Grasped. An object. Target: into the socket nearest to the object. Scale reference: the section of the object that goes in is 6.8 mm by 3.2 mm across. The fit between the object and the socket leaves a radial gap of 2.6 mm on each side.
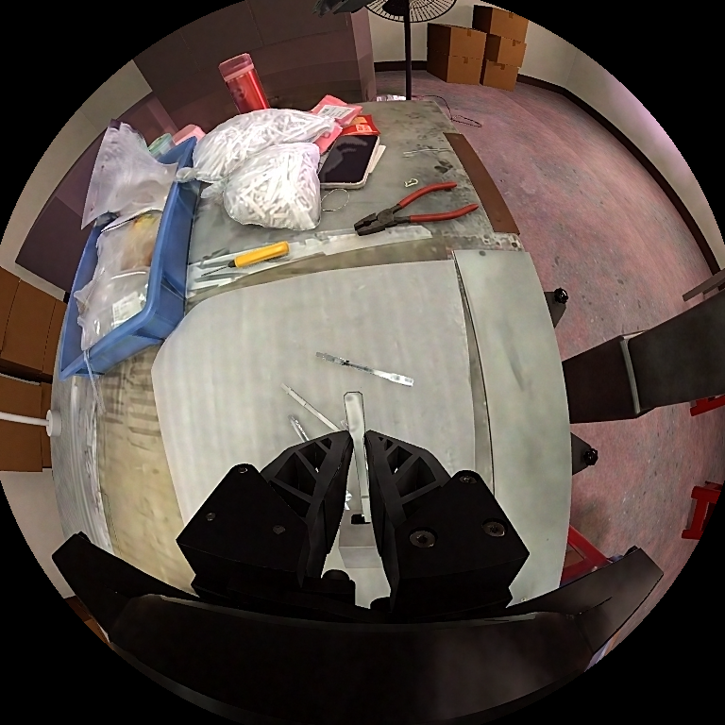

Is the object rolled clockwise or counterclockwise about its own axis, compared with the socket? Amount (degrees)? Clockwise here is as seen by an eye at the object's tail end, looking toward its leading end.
Unclear from this view: somewhere between 11° clockwise and 20° counterclockwise. I'd look again from closer, or from another side.
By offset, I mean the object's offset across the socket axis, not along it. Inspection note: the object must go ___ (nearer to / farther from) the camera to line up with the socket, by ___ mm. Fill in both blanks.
Farther from, 5.9 mm
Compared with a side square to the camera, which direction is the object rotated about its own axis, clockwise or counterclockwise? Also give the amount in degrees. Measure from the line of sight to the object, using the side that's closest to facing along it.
Hard to tell from this view: somewhere between 18° clockwise and 14° counterclockwise. A closer look or another angle would help.
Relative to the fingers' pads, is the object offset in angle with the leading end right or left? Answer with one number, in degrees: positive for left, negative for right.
-5
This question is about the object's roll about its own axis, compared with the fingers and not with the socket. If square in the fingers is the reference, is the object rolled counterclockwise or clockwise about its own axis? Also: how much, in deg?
Unclear from this view: probably between 17° clockwise and 15° counterclockwise. A closer look or another angle would help.
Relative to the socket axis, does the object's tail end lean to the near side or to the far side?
near side
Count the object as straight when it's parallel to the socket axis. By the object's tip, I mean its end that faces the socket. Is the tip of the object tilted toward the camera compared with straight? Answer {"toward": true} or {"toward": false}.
{"toward": false}
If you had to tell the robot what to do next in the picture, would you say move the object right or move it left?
I'd say move it left.
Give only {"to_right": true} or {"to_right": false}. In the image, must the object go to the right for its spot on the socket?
{"to_right": false}
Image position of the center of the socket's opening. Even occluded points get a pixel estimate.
[360, 519]
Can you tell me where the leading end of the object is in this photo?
[368, 520]
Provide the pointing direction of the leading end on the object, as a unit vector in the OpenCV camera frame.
[0.07, 0.89, 0.46]
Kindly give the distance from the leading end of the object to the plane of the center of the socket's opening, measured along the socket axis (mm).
5.6
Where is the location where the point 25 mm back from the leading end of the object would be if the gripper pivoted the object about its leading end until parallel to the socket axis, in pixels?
[364, 497]
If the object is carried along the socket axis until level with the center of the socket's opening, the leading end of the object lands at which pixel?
[368, 524]
